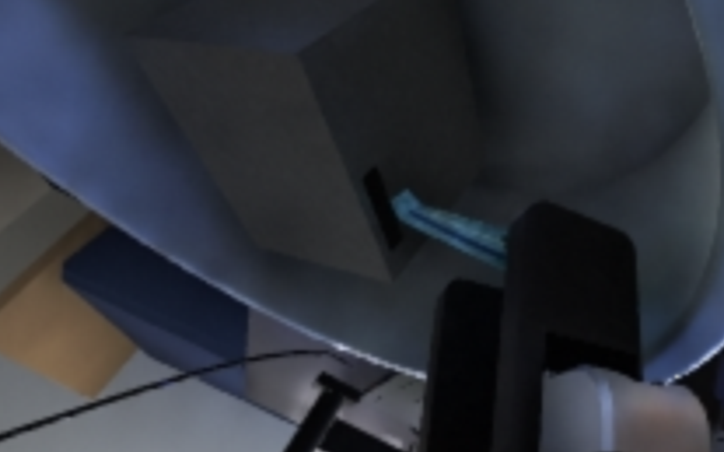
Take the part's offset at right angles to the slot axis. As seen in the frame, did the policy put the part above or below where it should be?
Above

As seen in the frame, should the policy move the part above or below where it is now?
Below

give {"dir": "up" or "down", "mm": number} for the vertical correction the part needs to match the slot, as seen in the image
{"dir": "down", "mm": 2.0}

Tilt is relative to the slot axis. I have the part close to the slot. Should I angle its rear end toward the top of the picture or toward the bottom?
Top
